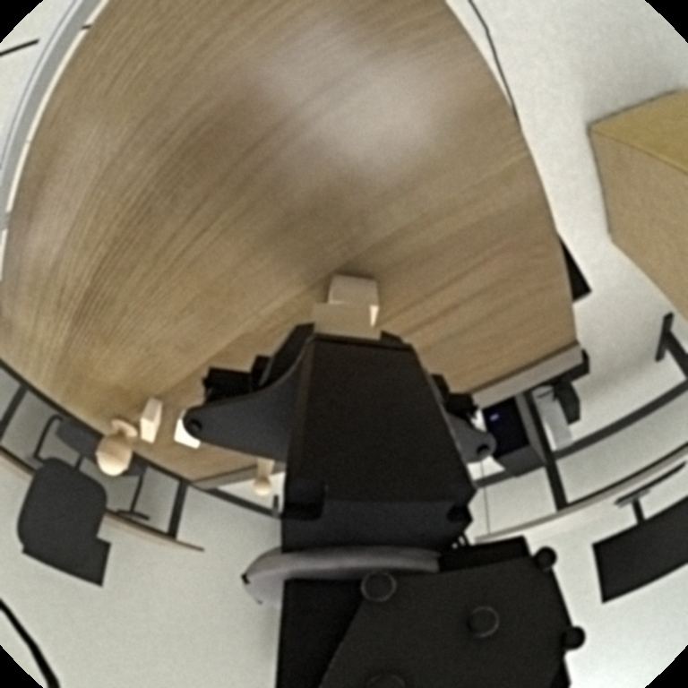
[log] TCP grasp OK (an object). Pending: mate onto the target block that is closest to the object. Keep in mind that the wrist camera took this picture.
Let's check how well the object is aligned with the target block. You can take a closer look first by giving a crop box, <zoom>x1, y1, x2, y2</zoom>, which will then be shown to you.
<zoom>270, 210, 430, 370</zoom>
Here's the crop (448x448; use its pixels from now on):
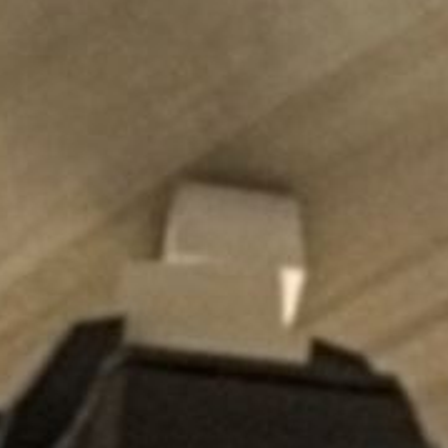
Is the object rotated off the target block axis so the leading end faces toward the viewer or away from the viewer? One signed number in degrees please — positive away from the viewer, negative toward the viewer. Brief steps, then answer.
Leading end at (205, 320)
10 mm back along its center line: (203, 357)
If it were straight, that would be at (204, 358)
The difference has a component of 0.7 px toward the viewer
At about 4.1 px/mm, that's 0.7 / 4.1 = 0.2 mm
Its rear end leans asin(0.2 / 10) = 1° that way, so its leading end points away from the viewer
Answer: +1
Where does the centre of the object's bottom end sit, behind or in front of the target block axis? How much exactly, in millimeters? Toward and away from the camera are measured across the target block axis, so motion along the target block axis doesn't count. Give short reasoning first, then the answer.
Leading end at (205, 320), target block at (227, 312)
Gap along the axis ≈ 21.9 mm
Pushed straight on, it lands at (206, 249)
Its miss has a component of 63.0 px toward the viewer
Scale that way ≈ 3.72 px/mm
Offset = 63.0 / 3.72 = 16.9 mm
Answer: in front, 16.9 mm
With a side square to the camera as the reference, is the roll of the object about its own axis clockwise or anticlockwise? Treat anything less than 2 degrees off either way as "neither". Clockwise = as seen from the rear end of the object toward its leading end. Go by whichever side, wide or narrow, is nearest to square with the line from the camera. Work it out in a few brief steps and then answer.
Across its leading end, its midline runs from (129, 321) to (281, 319)
Square to the camera, that would run from (129, 317) to (280, 323)
So it's rolled about 4° anticlockwise
Answer: anticlockwise
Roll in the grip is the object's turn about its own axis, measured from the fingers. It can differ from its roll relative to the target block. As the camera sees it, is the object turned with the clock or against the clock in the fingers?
against
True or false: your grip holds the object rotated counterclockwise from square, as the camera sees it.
True
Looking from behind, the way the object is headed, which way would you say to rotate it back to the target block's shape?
Clockwise.
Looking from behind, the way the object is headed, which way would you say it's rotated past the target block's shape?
Counterclockwise.
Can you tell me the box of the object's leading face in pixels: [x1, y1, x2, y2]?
[121, 258, 282, 376]
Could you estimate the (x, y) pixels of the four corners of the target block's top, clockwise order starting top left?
(171, 252), (305, 271), (276, 366), (154, 351)
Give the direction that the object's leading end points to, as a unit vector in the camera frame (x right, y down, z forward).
[0.02, -0.69, 0.72]
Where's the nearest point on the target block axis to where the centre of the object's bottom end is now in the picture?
(227, 385)
